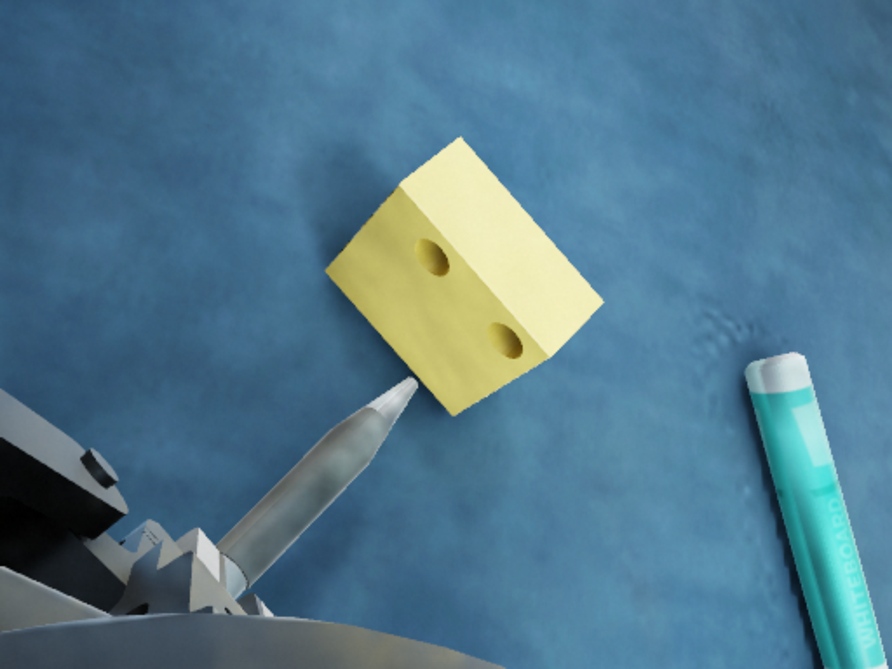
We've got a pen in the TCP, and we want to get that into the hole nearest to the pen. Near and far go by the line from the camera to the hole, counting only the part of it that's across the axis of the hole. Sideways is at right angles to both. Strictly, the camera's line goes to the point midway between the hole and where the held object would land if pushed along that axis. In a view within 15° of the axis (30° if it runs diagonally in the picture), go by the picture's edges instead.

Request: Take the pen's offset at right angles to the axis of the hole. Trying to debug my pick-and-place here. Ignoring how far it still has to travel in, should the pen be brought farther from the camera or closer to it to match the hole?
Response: Closer

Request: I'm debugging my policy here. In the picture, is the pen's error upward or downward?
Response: Upward

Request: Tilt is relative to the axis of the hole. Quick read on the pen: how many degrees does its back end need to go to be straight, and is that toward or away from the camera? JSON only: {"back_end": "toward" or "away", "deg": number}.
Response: {"back_end": "away", "deg": 6}

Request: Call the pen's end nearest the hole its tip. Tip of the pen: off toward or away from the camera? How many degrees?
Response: Away, 6°

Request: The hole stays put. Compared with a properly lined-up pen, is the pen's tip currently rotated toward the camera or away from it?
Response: The tip is rotated 6° away from the camera.
